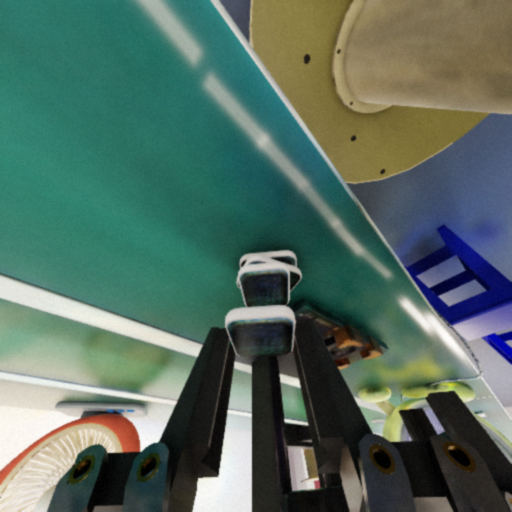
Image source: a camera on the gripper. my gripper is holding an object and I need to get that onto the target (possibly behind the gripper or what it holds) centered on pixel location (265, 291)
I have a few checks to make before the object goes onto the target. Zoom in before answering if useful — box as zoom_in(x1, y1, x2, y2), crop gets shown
zoom_in(180, 220, 320, 360)
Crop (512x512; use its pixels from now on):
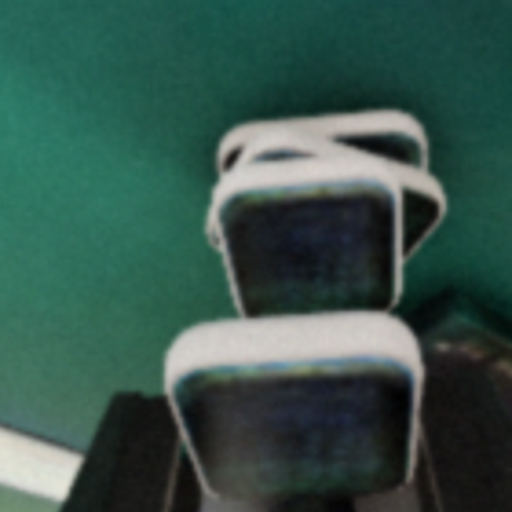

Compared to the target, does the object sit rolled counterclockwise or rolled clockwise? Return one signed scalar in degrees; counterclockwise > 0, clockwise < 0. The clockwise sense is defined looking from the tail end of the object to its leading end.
-1

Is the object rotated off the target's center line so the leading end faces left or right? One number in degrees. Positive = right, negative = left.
0

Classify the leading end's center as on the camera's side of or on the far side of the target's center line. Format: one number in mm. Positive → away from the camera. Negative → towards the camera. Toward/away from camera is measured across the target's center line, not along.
-7.7

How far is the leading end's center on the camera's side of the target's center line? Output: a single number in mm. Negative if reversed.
7.7
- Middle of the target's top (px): (313, 261)
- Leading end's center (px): (298, 379)
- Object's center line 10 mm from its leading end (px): (300, 437)
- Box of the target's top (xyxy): [215, 178, 402, 328]
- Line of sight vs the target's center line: 52°
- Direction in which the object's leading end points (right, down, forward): [-0.02, -0.65, 0.76]
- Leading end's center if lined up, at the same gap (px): (324, 400)
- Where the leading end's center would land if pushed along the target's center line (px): (290, 239)
